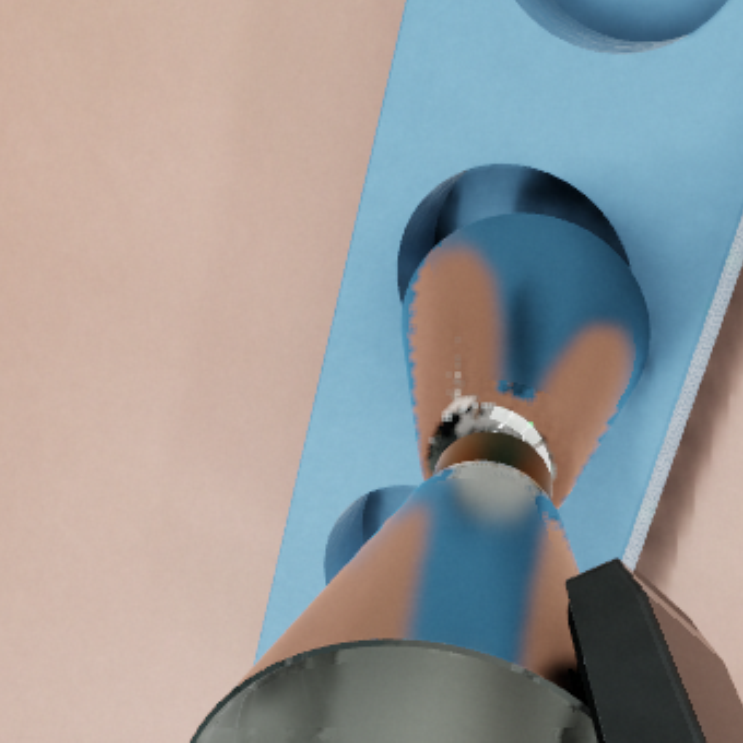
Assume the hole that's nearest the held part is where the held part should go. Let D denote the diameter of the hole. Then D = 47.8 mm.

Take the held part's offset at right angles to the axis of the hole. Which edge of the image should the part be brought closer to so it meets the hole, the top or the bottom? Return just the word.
top

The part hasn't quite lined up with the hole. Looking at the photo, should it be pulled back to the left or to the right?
It should be pulled back to the left.

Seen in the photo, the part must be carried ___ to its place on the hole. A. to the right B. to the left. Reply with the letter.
B

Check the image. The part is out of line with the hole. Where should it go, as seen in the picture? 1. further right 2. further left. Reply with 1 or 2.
2

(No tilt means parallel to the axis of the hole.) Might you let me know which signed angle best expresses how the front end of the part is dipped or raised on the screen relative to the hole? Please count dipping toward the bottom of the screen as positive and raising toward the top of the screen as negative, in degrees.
-4°

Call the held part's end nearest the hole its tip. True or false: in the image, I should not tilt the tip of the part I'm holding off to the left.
True

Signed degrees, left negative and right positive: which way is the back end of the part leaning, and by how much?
+15°
